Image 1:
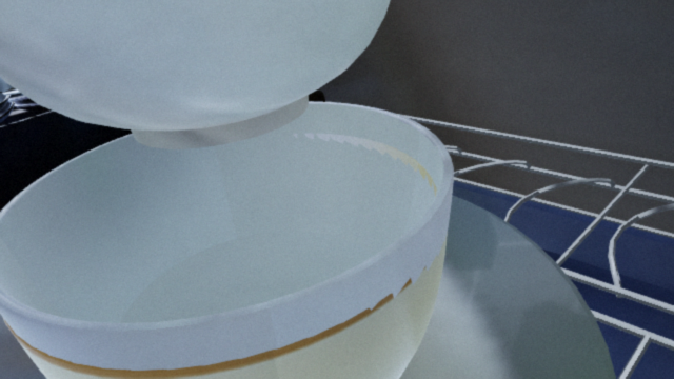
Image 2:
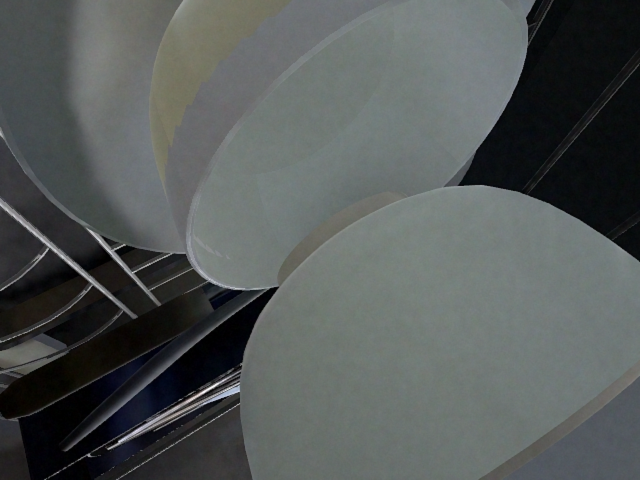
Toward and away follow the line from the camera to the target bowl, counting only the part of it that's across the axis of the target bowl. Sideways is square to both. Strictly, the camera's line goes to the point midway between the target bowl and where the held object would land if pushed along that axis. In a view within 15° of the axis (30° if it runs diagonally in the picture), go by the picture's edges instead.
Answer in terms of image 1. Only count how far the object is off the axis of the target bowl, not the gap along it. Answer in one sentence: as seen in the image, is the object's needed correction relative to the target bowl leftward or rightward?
Its needed correction is leftward.

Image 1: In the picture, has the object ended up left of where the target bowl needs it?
No

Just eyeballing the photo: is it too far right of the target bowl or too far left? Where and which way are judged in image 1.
It's too far right.

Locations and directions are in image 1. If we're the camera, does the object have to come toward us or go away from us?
toward us

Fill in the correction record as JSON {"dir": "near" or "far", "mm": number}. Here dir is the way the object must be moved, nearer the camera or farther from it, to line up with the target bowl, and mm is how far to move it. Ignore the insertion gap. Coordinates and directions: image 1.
{"dir": "near", "mm": 20.5}

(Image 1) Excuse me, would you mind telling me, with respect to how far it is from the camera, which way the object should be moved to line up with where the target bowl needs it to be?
Nearer the camera
